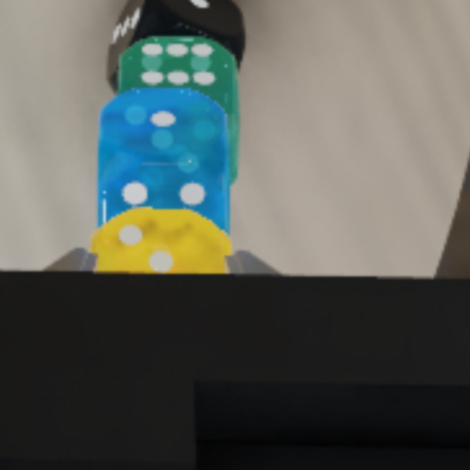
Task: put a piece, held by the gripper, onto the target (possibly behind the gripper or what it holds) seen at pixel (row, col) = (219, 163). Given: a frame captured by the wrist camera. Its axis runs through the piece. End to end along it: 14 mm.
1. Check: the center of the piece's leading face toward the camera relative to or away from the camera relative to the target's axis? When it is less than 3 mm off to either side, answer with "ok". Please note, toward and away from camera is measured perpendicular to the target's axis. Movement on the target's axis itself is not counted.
ok
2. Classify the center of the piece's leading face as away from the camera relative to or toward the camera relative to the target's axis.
away
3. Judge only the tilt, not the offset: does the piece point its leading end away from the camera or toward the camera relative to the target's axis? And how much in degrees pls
toward, 13°
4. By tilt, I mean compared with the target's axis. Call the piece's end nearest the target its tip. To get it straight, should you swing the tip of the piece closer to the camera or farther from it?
farther
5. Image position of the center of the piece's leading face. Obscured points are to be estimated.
(160, 251)
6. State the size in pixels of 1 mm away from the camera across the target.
8.6
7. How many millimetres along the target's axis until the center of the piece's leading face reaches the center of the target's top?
2.6 mm
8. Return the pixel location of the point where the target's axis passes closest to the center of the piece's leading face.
(164, 236)
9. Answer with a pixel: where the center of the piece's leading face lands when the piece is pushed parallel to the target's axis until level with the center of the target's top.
(159, 234)
